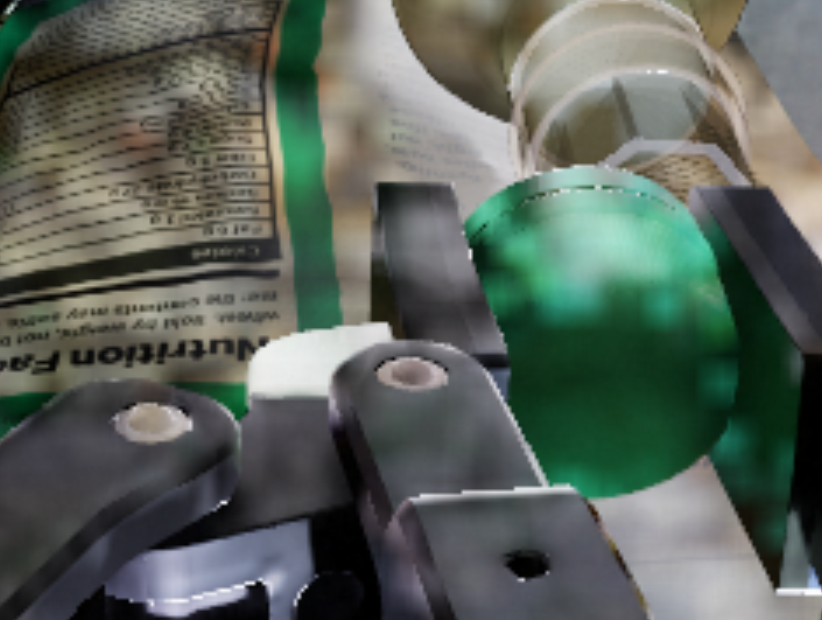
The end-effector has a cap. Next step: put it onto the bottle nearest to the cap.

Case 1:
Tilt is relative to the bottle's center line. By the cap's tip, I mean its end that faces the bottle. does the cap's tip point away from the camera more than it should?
no
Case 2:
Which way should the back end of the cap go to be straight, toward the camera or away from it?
Toward the camera, by 4.9°.
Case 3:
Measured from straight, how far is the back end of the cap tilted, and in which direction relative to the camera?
4.9°, away from the camera
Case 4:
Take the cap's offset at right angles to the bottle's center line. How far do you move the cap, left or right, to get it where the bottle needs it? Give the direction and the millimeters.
9.2 mm right
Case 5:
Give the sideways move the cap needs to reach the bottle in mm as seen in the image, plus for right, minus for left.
+9.2 mm
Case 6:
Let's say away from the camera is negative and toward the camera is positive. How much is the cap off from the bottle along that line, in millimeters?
+3.6 mm
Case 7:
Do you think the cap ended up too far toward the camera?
Yes
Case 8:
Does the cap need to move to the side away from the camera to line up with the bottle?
Yes
